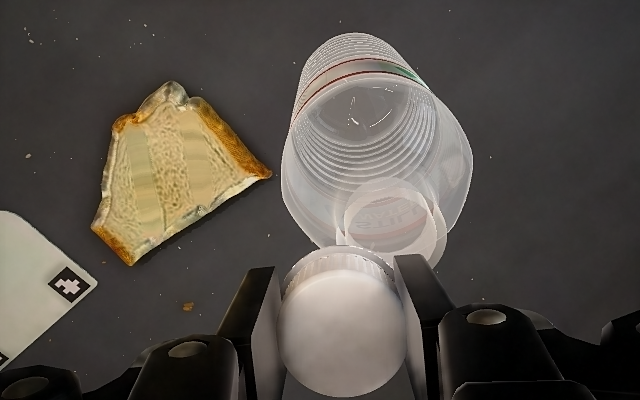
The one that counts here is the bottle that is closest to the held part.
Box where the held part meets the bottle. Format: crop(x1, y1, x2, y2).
crop(210, 110, 500, 400)
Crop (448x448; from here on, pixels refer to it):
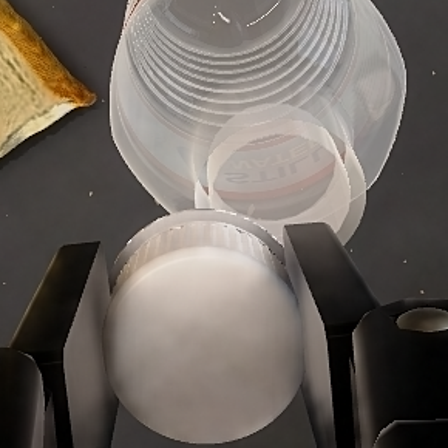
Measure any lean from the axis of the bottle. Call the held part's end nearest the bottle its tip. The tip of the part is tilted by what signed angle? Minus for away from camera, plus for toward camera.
-13.3°
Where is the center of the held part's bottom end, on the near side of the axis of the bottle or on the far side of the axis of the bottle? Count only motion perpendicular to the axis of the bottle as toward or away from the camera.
Far side
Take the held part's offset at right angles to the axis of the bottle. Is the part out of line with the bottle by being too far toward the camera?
No
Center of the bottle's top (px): (280, 198)
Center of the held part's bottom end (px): (203, 303)
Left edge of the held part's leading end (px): (107, 316)
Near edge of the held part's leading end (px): (188, 208)
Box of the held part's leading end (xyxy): [106, 207, 302, 395]
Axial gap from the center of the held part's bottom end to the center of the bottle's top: 0.0196 m
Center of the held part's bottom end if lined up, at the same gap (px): (296, 262)
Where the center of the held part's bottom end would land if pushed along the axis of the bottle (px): (200, 235)
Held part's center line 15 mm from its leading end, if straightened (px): (207, 370)
